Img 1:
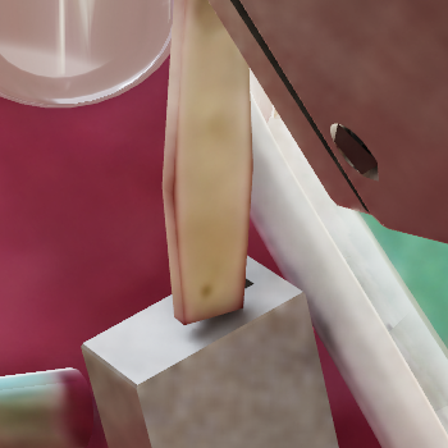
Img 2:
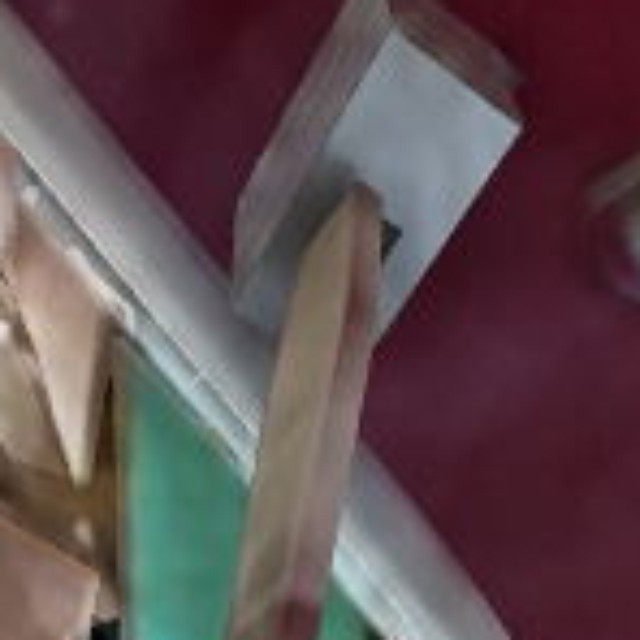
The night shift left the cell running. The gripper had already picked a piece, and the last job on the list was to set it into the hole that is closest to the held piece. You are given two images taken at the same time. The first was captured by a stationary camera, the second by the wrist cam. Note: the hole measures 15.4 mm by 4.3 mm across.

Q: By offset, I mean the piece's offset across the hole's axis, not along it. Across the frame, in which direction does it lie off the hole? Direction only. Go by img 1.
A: left
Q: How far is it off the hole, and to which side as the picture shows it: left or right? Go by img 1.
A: 1.6 mm to the left
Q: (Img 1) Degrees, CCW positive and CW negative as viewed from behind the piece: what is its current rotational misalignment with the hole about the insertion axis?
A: -3°
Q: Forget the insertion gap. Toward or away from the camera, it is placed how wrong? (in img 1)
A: Too much toward the camera
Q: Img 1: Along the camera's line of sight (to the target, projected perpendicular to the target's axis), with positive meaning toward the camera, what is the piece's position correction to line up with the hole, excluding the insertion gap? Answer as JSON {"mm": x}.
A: {"mm": -6.6}
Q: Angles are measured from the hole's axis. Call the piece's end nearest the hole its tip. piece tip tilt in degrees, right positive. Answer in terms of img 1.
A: -13
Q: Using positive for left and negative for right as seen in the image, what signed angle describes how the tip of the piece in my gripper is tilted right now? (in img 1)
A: 13°
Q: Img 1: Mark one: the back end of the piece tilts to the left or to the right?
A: right
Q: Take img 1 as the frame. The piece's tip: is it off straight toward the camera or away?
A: Toward, by 6°.
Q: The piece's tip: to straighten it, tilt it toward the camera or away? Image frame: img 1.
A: Away, by 6°.
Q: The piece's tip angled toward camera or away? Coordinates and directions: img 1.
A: toward
